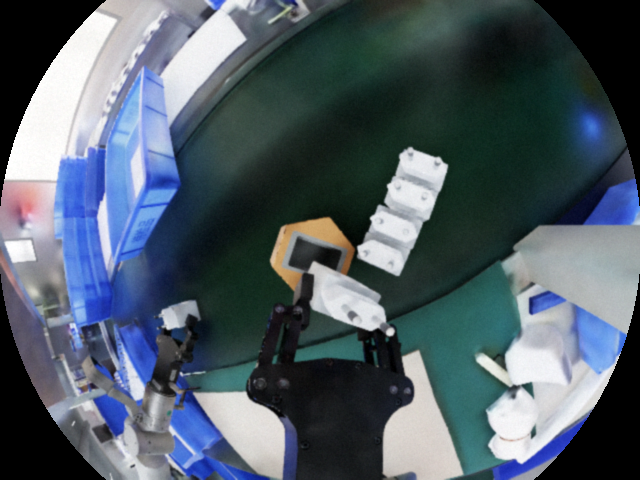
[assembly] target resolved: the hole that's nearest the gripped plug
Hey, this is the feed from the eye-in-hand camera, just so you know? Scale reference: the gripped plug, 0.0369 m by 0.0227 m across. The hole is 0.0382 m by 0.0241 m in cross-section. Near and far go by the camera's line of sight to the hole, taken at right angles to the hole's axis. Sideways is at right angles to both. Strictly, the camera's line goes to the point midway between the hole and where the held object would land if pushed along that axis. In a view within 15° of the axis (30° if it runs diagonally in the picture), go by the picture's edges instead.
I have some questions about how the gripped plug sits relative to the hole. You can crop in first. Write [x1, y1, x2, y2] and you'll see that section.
[240, 200, 420, 380]
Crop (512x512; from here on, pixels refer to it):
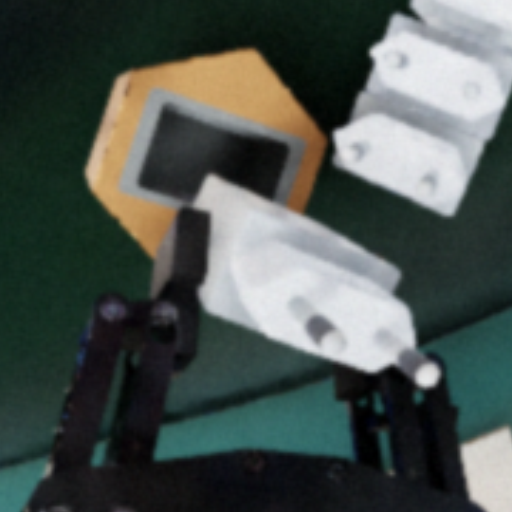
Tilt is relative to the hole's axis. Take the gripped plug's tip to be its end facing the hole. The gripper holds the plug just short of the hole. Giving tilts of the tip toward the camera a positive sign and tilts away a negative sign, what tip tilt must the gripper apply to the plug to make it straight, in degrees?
+2°
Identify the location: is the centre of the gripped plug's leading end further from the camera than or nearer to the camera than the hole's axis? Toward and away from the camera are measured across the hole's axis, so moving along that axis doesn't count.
Further
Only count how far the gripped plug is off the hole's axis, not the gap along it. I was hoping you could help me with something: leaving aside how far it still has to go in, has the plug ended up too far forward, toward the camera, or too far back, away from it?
back
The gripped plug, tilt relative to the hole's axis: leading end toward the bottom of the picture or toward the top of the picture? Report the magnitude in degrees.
3° up
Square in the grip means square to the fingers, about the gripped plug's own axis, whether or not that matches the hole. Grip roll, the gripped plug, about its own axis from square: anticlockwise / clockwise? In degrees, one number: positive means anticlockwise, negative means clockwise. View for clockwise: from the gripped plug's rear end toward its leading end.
-9
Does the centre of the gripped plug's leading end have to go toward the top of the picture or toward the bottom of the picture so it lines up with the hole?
Up
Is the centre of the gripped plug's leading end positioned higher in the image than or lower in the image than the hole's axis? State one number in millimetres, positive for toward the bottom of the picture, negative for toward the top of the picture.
12.8
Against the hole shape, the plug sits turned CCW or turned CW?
CW
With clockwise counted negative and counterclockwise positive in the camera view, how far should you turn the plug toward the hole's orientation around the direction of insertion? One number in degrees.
+7°
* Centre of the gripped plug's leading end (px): (250, 237)
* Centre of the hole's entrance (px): (215, 165)
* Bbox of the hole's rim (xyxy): [135, 100, 291, 226]
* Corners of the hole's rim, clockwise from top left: (164, 100), (291, 145), (264, 226), (135, 185)
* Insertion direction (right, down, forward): [-0.26, -0.01, 0.97]
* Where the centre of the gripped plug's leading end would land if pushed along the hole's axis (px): (245, 234)
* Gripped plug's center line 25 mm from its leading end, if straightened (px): (280, 258)
